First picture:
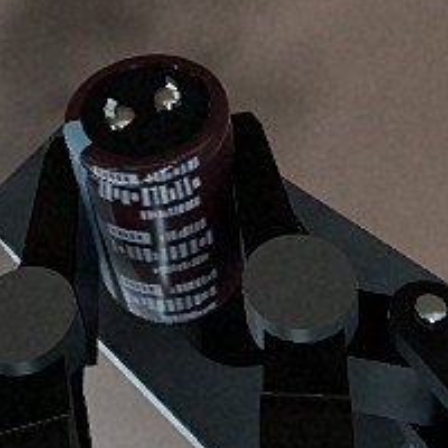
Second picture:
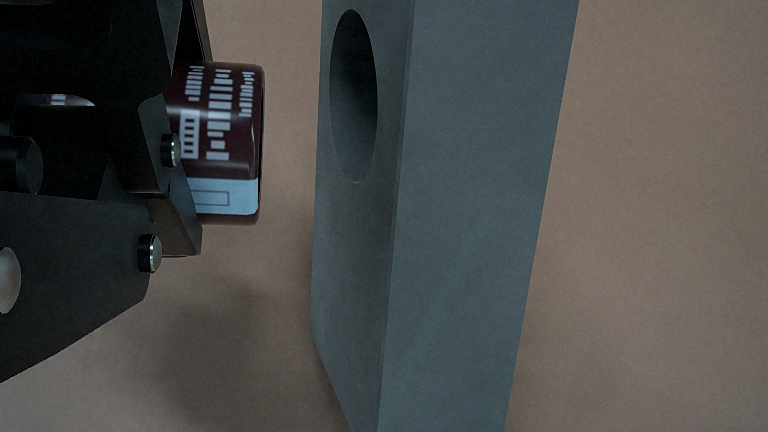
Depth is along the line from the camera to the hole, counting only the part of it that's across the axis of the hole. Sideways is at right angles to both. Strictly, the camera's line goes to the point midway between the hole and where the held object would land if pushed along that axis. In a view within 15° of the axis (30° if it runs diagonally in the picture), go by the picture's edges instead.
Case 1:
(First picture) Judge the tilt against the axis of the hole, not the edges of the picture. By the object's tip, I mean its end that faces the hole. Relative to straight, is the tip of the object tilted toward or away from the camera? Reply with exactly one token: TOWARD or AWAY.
TOWARD
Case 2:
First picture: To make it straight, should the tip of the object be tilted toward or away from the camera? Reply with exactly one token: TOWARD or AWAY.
AWAY
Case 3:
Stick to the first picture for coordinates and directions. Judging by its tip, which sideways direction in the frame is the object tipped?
Left
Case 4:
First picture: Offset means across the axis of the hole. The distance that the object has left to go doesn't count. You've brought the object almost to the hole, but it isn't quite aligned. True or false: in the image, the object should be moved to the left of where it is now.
False
